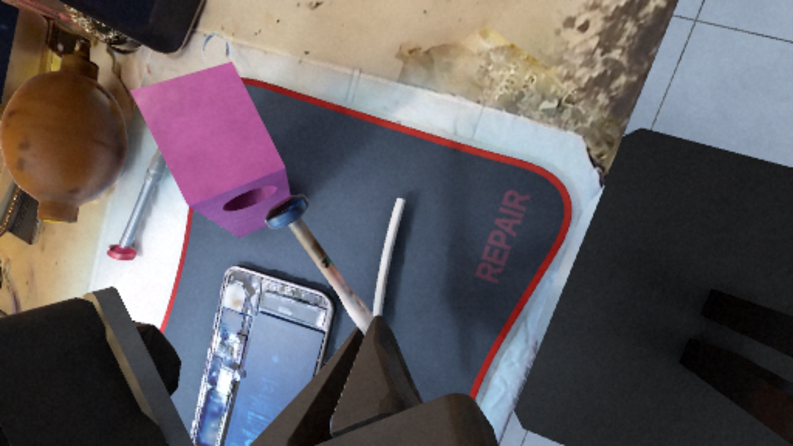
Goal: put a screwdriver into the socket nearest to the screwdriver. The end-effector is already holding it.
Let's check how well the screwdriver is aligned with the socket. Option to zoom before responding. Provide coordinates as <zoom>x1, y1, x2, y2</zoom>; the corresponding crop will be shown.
<zoom>130, 100, 360, 330</zoom>
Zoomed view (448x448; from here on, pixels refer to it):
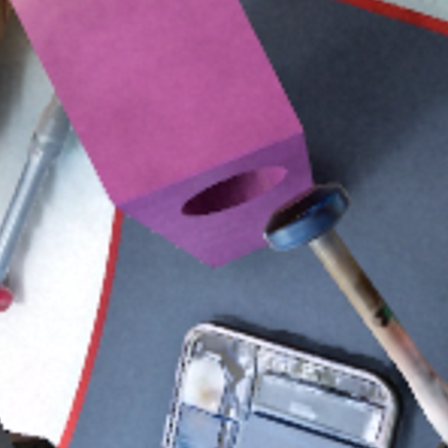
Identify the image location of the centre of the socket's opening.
[235, 192]
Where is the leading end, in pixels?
[295, 199]
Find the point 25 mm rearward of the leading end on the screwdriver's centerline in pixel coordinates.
[361, 293]
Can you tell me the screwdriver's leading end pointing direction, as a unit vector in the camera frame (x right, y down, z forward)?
[-0.47, -0.82, -0.33]
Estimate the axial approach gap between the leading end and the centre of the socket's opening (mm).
7.4
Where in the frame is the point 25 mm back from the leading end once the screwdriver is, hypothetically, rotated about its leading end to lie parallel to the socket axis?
[349, 305]
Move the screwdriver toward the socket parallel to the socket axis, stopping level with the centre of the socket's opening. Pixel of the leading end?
[279, 168]
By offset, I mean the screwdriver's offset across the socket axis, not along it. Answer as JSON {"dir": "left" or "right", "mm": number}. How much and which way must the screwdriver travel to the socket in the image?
{"dir": "left", "mm": 10.1}
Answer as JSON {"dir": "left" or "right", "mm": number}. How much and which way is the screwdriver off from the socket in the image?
{"dir": "right", "mm": 10.1}
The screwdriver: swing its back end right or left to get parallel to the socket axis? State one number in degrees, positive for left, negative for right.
9
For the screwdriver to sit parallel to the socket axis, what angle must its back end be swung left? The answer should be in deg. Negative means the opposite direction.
9
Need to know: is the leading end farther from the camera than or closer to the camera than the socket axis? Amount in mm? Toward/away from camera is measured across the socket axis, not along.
Can't tell exactly from this view: probably between 10.0 mm closer and 0.0 mm. I'd look again from closer, or from another side.
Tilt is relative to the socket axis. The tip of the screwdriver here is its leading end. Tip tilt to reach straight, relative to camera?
19° away from the camera.
